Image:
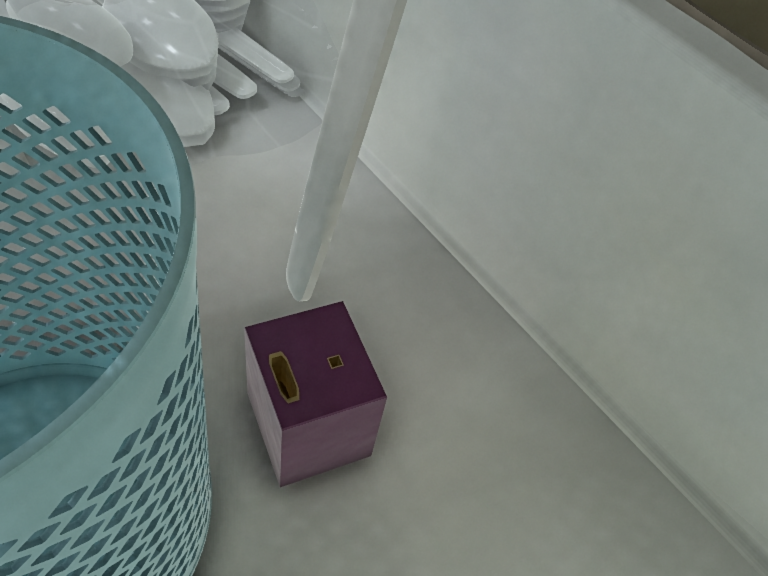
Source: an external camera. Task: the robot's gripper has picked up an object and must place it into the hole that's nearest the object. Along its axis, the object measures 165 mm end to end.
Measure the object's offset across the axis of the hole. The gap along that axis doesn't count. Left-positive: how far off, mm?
-1.6 mm
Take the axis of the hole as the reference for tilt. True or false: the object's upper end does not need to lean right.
true
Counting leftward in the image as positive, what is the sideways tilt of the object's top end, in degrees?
-10.8°
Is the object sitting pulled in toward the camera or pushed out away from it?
Pulled in toward the camera, 1.0 mm.
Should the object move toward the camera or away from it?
away
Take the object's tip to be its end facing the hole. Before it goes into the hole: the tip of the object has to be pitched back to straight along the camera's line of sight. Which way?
Away from the lens
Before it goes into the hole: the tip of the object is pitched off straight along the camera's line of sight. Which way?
Toward the lens
